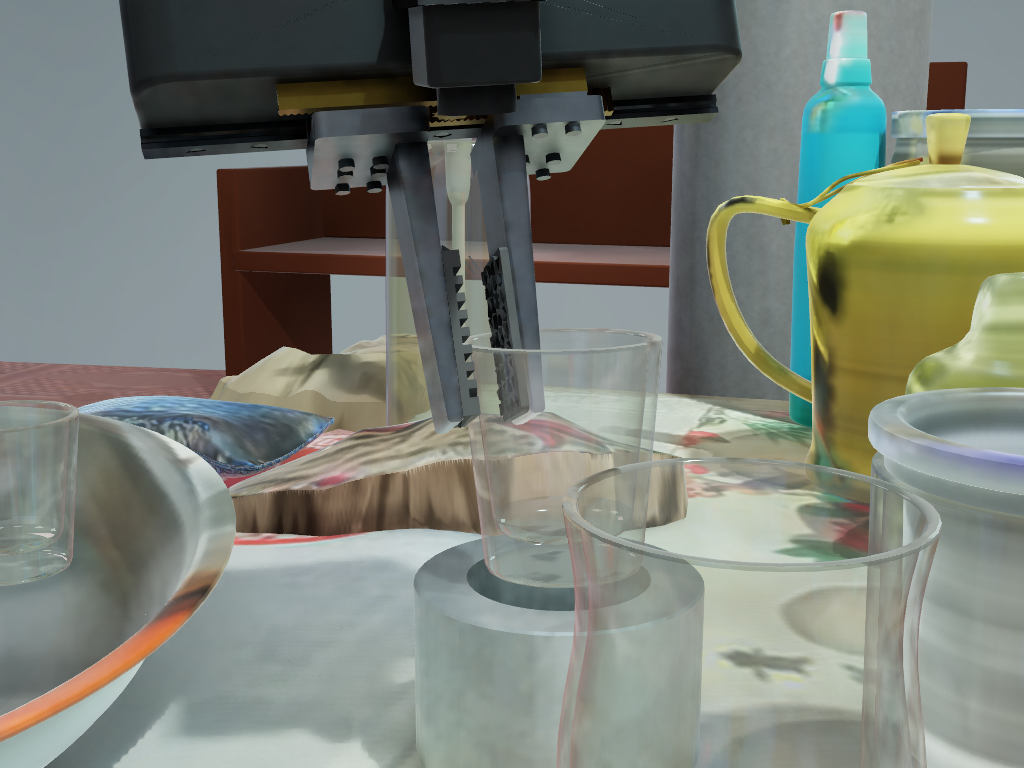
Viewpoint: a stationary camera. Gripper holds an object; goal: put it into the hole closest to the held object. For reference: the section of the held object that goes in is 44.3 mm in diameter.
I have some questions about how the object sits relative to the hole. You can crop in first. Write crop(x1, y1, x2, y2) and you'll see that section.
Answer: crop(360, 280, 770, 690)
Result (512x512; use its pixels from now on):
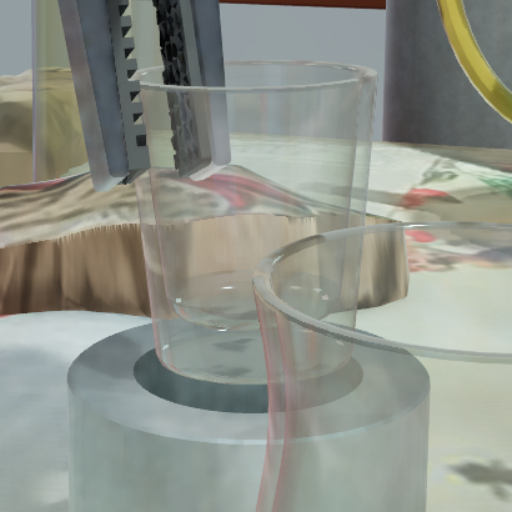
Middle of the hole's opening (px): (247, 369)
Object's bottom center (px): (254, 357)
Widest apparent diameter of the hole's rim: 229 px
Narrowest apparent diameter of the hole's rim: 81 px
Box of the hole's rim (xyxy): [133, 332, 363, 413]
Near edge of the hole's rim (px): (247, 413)
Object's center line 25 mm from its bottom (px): (252, 231)
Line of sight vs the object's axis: 73 degrees
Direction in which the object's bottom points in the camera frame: [0.02, 0.99, 0.15]
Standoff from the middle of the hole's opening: 3 mm
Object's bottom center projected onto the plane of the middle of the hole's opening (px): (254, 372)
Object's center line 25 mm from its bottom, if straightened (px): (255, 233)
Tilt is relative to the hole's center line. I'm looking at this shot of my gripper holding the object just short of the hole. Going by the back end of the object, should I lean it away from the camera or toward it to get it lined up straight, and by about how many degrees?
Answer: Toward the camera, 3°
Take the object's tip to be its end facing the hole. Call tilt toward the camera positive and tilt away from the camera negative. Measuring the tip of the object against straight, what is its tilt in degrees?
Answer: +3°
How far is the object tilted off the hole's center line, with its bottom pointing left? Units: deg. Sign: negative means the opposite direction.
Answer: -1
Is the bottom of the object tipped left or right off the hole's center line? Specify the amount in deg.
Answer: 1 degree right
